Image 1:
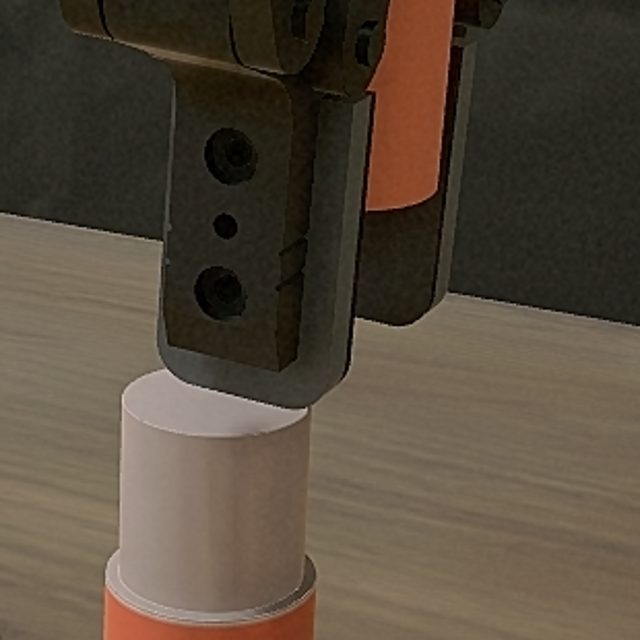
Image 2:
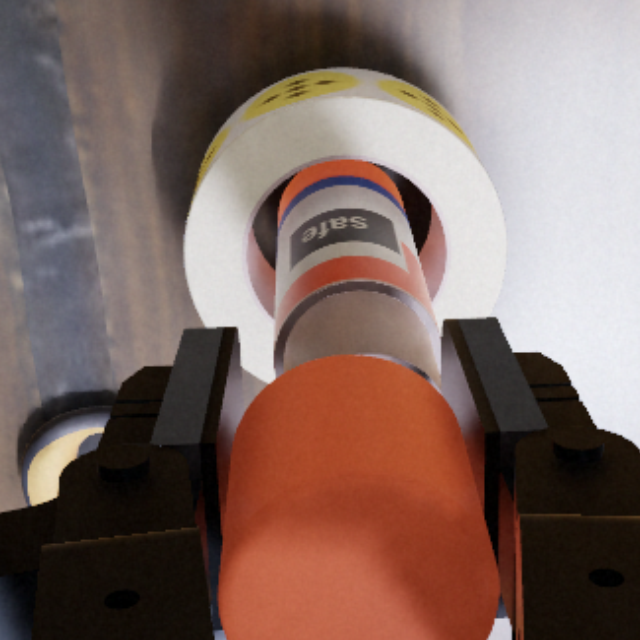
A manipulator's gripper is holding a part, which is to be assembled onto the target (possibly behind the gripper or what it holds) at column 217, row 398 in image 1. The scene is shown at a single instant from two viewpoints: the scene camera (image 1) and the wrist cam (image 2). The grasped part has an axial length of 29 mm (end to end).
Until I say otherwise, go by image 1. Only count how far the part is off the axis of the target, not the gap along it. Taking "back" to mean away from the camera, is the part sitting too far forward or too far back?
too far forward

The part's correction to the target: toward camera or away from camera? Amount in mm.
Away from camera, 1.5 mm.

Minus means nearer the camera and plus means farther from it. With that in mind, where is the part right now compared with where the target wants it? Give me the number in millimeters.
-1.5 mm

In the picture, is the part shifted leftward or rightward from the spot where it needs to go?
It's shifted rightward.

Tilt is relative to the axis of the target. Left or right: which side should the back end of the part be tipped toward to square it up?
Left

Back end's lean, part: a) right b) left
a

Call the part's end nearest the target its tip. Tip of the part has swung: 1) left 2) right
1
